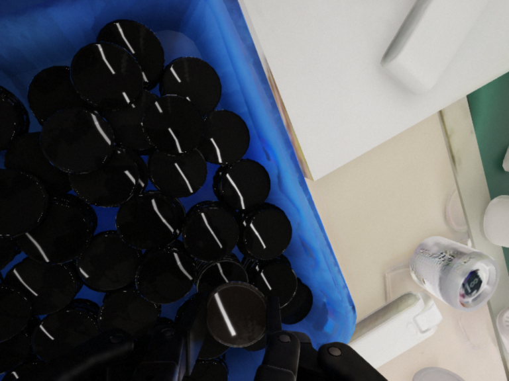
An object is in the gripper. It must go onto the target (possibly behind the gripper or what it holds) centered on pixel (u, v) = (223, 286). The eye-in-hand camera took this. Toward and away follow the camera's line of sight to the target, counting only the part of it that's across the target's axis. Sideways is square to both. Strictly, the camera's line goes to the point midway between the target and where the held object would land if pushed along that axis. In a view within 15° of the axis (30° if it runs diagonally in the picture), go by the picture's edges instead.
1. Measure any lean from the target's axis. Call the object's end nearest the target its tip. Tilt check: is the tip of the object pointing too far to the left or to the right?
right

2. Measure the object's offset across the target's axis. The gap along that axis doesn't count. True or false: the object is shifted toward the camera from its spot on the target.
True

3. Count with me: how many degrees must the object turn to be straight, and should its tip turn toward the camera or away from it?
13.6 degrees, toward the camera.

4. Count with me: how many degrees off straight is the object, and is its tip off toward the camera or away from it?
13.6 degrees, away from the camera.
